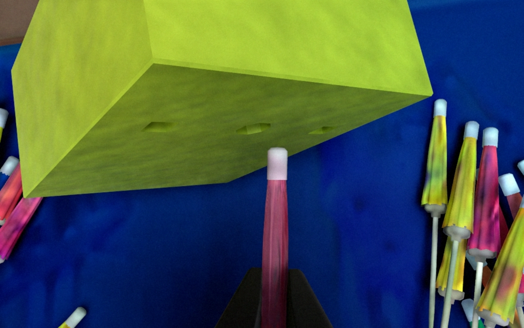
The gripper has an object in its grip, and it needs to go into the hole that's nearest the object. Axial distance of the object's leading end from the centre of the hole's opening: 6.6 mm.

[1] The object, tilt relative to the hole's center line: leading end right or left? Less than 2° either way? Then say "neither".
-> Right

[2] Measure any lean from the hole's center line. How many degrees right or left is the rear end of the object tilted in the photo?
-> 13° left.

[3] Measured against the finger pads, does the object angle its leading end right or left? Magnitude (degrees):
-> 0°

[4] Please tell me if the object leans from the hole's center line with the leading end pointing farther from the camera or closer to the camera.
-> Closer

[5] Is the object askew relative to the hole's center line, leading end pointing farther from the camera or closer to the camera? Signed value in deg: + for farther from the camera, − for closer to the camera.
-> -10
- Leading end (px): [277, 147]
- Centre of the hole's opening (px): [253, 128]
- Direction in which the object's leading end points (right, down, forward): [0.02, -1.00, 0.01]
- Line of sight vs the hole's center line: 75°
